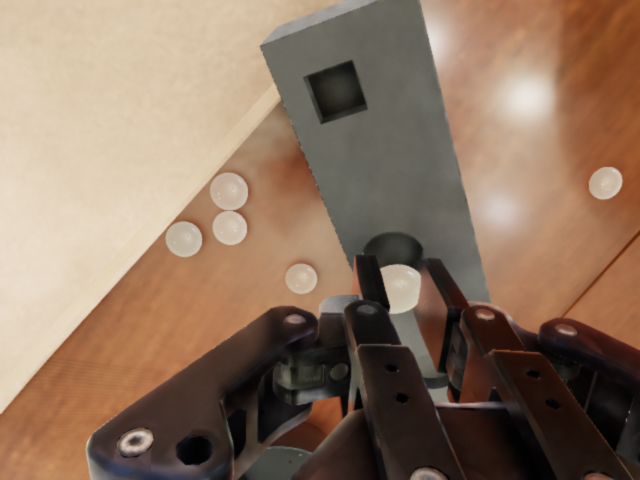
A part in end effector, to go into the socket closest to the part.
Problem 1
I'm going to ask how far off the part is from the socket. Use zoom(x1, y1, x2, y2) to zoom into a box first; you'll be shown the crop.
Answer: zoom(320, 190, 450, 320)
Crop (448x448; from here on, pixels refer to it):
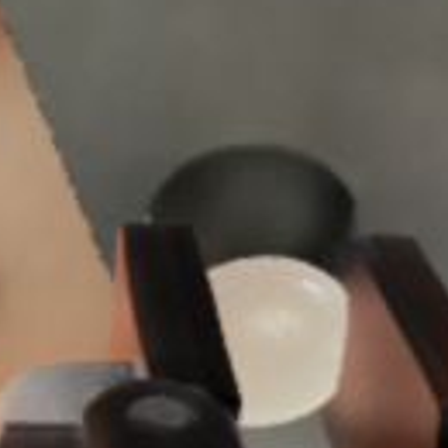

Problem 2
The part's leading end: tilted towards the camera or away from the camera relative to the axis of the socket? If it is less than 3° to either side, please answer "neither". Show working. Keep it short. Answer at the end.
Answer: If it were straight, the part would be seen about 38° from end-on
It's seen about 44° from end-on
Its rear end leans 44 - 38 = 6° away from the camera, so its leading end points towards the camera
Answer: Towards

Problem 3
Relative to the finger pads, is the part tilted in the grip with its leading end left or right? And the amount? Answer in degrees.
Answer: 0°

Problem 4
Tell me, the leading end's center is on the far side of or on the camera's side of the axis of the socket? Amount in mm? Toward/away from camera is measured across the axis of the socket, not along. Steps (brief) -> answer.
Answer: Leading end at (254, 313), socket at (251, 230)
Gap along the axis ≈ 12.0 mm
Pushed straight in, it lands at (251, 243)
Its miss has a component of 12.9 px away from the camera
Scale that way ≈ 7.59 px/mm
Offset = 12.9 / 7.59 = 1.7 mm
Answer: 1.7 mm to the far side

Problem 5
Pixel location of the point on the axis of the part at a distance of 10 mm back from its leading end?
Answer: (267, 384)

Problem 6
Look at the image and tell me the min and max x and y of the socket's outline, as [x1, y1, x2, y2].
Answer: [145, 144, 359, 311]

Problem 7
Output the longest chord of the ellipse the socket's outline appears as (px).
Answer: 214

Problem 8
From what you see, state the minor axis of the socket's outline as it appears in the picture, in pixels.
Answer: 167

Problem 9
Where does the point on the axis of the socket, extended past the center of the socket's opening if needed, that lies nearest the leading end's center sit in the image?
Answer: (253, 300)
